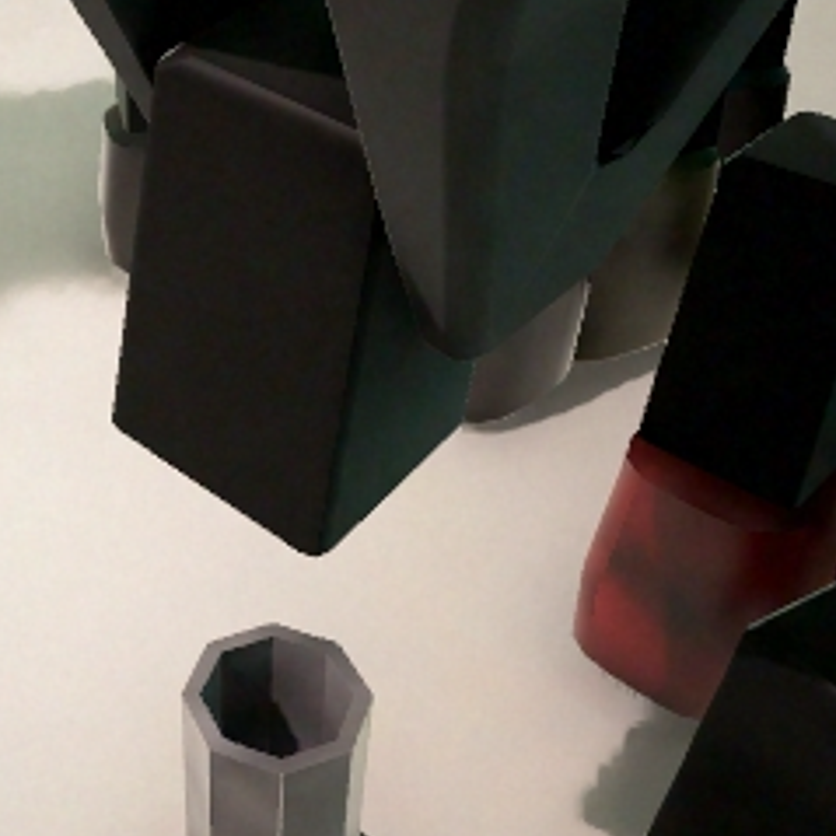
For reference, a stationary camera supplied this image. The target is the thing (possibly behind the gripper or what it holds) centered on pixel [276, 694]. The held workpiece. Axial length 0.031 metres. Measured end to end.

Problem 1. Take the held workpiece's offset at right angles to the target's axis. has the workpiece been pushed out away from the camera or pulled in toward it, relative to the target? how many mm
pushed out away from the camera, 8.4 mm
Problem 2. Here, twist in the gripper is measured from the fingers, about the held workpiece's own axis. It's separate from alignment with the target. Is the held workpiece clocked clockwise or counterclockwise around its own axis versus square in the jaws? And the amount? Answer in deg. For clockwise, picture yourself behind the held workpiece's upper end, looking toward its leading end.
Counterclockwise, 7 deg
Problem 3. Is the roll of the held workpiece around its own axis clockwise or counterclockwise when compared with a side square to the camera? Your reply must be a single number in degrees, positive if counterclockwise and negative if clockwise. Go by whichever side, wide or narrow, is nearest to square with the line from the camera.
-31
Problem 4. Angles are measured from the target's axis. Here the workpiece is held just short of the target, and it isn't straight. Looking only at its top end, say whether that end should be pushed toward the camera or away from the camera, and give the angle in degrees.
Away from the camera, 6°
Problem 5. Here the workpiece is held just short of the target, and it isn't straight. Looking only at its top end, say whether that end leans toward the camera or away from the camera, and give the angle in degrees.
Toward the camera, 6°
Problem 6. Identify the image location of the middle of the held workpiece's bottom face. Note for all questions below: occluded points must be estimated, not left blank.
(288, 417)
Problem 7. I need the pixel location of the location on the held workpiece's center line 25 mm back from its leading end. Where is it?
(333, 132)
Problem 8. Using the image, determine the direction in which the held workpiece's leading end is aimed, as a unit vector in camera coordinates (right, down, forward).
[0.00, 0.72, 0.69]
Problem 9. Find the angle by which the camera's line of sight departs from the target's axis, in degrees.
39 deg
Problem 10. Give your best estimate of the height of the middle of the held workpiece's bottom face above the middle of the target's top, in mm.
21.8 mm
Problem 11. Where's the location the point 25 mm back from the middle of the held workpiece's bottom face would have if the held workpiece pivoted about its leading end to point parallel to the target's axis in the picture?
(298, 110)
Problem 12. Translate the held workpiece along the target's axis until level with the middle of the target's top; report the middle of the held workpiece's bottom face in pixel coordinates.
(281, 616)
